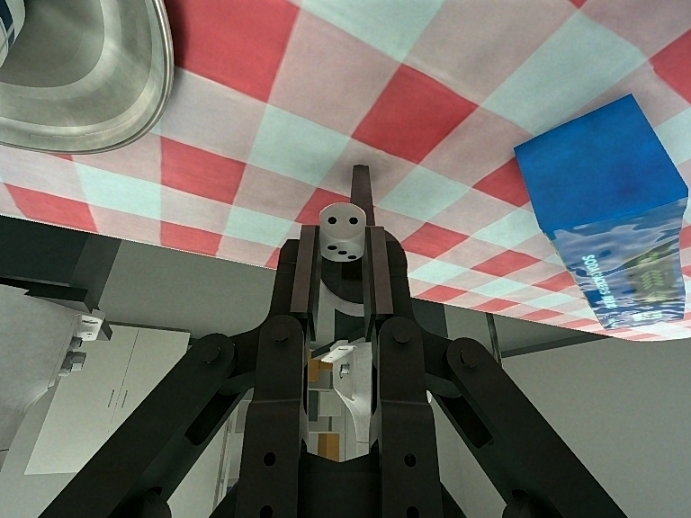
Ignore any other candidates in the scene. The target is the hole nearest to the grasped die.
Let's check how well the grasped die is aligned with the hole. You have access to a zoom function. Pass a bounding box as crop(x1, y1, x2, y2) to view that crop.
crop(270, 180, 400, 310)
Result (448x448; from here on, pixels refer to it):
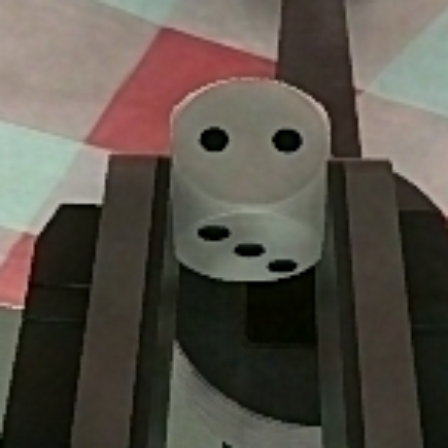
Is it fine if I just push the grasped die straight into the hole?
Not yet. Shift the grasped die 9.5 mm right and 1.7 mm closer to the camera. Then push it straight in.
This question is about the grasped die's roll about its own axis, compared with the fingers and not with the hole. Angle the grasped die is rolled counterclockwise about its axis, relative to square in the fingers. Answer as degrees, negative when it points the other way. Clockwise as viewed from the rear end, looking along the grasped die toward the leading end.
+1
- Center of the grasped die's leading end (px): (247, 220)
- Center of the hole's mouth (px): (317, 279)
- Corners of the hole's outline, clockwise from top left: (247, 216), (384, 220), (390, 346), (245, 342)
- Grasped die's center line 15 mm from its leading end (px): (250, 153)
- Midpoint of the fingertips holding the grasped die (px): (246, 257)
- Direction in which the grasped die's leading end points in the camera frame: [-0.03, 0.45, 0.89]
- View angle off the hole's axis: 27°
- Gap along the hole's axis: 10.5 mm
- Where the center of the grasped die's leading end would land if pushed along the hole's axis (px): (245, 259)
